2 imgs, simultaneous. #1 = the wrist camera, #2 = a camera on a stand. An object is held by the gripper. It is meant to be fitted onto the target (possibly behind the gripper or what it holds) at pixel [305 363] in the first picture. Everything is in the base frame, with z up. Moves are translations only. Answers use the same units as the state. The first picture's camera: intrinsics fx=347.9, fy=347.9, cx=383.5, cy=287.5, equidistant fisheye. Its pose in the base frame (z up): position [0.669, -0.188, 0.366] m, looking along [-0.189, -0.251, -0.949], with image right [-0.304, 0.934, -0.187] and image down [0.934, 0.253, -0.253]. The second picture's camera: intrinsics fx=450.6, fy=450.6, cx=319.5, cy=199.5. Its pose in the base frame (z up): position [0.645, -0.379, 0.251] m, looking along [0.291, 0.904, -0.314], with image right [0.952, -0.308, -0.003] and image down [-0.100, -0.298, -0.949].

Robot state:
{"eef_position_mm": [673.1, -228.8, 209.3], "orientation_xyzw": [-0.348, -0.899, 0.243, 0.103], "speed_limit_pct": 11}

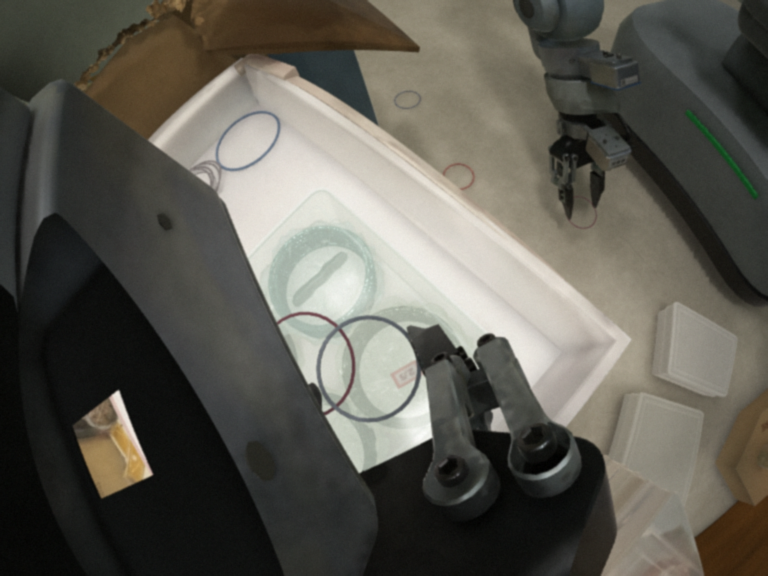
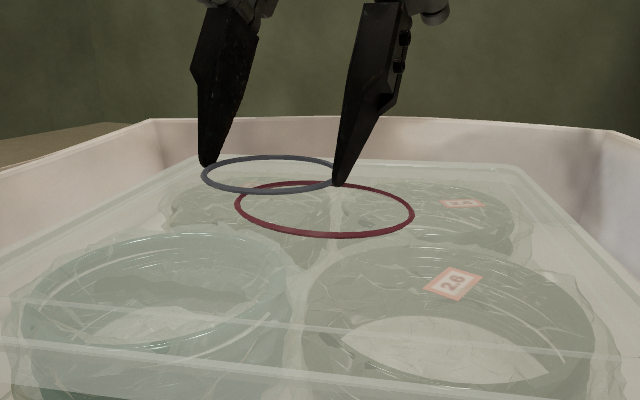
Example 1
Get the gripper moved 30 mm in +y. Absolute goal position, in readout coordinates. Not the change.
[673.1, -198.8, 209.3]
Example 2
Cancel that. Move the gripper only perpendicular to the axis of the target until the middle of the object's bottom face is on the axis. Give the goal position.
[681.1, -260.5, 209.3]
